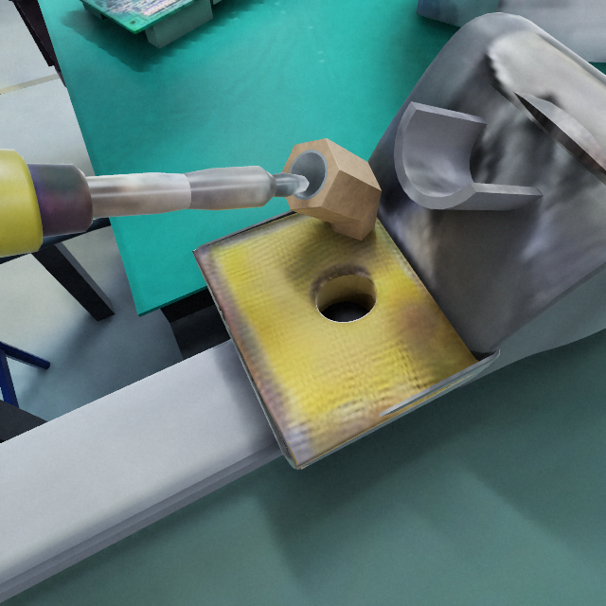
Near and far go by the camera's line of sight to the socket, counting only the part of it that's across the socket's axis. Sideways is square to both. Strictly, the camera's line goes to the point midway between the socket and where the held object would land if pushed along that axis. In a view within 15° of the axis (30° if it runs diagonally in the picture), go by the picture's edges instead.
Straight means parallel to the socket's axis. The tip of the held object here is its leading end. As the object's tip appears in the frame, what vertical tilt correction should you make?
Tip tilted down

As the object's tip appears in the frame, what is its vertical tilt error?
Tip tilted up

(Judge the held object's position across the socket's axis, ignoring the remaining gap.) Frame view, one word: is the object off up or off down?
down

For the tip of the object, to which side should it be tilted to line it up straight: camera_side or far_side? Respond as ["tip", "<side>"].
["tip", "far_side"]

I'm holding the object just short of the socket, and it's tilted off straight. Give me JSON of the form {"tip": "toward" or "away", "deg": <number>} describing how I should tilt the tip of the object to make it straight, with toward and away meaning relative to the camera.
{"tip": "away", "deg": 10}

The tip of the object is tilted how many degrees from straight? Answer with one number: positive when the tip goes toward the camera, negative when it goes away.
+10°

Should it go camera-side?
No.

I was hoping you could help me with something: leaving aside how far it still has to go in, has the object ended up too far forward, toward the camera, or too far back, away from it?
forward
